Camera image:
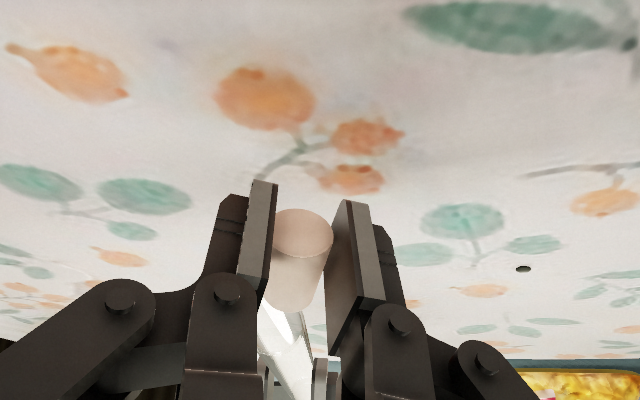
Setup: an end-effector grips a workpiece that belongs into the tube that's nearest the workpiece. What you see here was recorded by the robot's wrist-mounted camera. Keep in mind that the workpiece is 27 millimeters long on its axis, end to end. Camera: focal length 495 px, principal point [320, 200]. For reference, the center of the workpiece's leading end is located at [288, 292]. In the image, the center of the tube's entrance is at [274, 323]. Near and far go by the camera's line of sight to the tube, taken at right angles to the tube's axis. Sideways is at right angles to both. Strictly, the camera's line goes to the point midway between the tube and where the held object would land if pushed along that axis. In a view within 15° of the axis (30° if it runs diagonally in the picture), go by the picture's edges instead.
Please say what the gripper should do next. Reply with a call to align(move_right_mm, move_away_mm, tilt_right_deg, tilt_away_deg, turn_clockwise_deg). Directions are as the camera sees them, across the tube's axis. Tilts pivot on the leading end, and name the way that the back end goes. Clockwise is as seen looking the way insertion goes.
align(-7.3, -5.2, -18, -17, 0)
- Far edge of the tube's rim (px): [266, 299]
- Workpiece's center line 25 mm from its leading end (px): [298, 236]
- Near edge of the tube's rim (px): [283, 349]
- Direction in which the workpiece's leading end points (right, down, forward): [-0.16, 0.74, 0.65]

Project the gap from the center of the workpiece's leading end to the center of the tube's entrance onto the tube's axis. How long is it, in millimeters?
Unclear from nearly end-on: about 0 to 12 mm. A look from the side would help.
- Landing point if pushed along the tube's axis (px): [290, 300]
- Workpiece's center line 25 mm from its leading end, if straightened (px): [280, 264]
